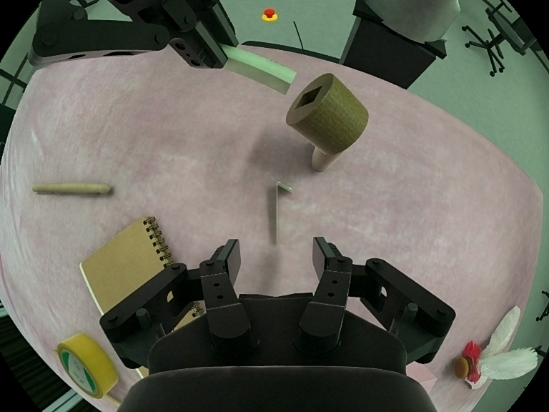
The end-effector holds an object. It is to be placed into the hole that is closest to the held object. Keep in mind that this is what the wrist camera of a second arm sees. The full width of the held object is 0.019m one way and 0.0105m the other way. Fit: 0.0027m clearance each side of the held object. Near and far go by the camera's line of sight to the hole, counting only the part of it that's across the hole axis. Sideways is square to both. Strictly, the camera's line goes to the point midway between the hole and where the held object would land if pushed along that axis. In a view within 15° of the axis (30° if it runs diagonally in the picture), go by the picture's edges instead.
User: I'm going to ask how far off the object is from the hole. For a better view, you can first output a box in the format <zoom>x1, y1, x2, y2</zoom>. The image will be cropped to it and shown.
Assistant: <zoom>210, 10, 350, 150</zoom>
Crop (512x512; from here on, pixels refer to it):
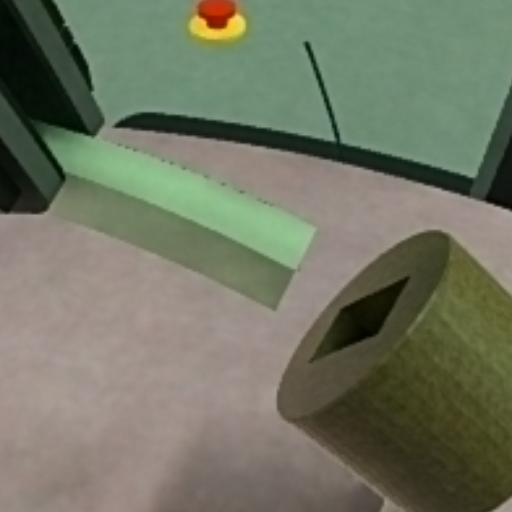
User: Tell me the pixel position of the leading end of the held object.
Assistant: (295, 270)
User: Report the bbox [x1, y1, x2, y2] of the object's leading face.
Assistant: [274, 227, 317, 311]
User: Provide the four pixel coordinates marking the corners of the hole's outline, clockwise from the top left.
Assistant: (341, 308), (411, 274), (378, 334), (308, 363)
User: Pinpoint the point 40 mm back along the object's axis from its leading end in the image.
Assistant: (89, 189)
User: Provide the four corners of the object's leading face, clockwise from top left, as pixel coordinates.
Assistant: (317, 227), (295, 270), (274, 311), (294, 270)
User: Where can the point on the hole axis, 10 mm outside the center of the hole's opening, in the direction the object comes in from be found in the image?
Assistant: (318, 287)
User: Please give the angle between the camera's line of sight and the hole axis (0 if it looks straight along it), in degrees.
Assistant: 72.8 degrees
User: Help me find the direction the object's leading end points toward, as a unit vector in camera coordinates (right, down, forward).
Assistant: [0.91, 0.37, 0.17]
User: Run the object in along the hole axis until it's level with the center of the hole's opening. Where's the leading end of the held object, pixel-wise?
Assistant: (365, 328)
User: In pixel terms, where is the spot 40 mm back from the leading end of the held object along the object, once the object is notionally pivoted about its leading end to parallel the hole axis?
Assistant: (110, 139)
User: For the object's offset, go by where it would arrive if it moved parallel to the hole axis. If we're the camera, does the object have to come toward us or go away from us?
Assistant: away from us
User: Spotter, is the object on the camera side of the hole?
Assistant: Yes
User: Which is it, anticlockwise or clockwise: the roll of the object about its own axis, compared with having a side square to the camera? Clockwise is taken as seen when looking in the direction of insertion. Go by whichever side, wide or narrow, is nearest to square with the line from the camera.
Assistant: Anticlockwise
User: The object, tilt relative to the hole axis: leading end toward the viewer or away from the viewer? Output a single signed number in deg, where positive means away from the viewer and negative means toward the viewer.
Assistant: -11.0
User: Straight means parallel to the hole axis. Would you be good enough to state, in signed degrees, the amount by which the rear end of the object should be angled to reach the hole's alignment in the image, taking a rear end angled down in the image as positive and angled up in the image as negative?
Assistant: -14.3°
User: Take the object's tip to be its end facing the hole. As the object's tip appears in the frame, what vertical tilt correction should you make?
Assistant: Tip tilted down
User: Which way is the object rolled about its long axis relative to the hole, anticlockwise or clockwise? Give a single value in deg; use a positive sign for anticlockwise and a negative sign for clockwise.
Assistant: -5.3
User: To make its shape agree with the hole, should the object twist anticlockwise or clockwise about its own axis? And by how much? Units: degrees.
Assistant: Anticlockwise, 5.3 degrees
